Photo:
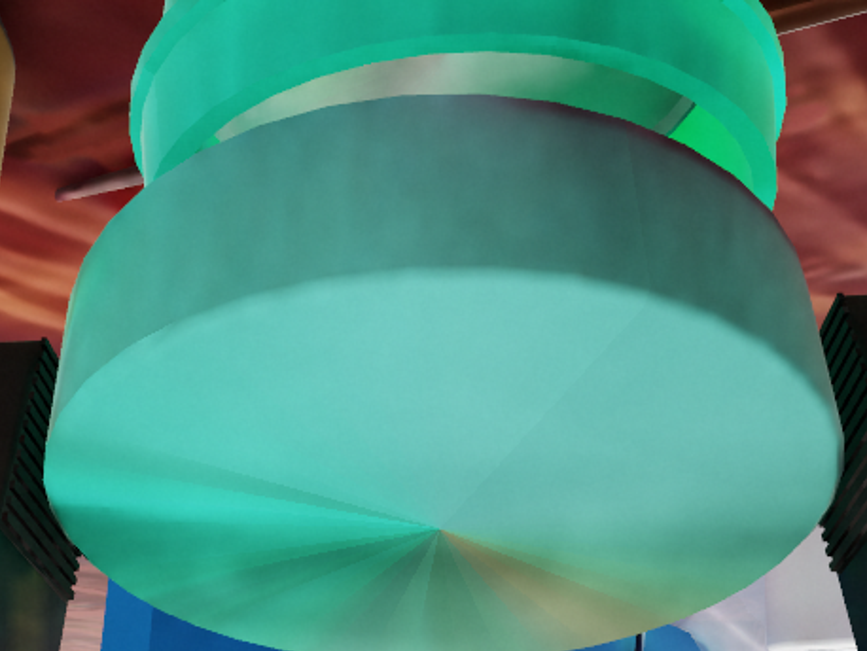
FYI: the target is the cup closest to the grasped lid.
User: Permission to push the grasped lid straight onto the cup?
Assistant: No. Swing the grasped lid's tail end 13° further from the camera, pivoting on its leading end. Move the grasped lid 3 mm to the right. Then guide it straight on.

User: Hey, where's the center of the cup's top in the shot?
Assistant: [456, 241]

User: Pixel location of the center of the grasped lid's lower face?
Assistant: [434, 379]

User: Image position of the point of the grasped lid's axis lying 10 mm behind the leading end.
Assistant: [437, 472]

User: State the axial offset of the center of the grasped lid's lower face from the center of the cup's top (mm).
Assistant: 14 mm

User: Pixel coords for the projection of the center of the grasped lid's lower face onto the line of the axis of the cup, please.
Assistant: [462, 376]
